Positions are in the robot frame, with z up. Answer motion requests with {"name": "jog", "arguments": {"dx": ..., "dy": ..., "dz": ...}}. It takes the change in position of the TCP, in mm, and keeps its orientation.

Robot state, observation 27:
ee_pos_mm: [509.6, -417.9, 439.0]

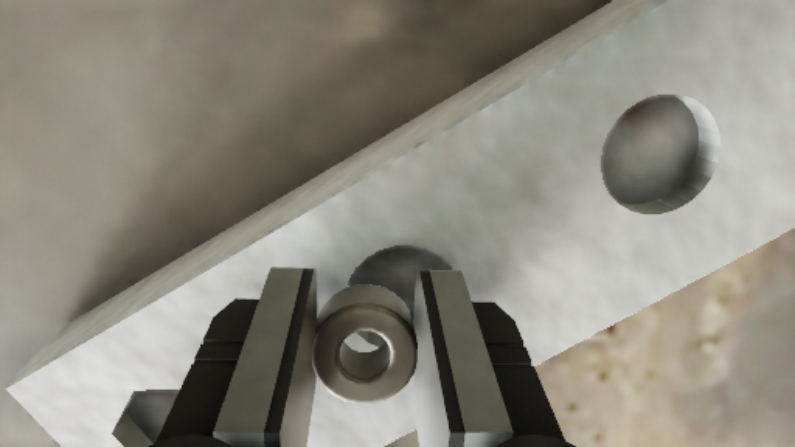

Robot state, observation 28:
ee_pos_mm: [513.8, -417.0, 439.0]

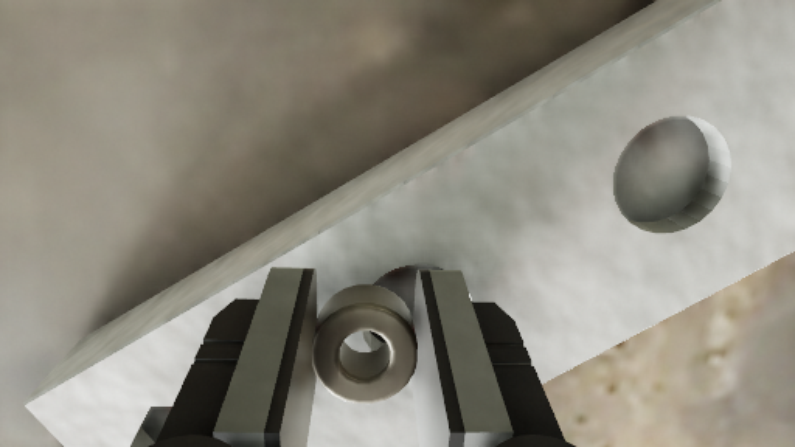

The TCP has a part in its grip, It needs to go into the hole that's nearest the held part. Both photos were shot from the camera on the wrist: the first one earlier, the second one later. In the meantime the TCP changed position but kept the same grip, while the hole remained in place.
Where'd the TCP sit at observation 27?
[509.6, -417.9, 439.0]
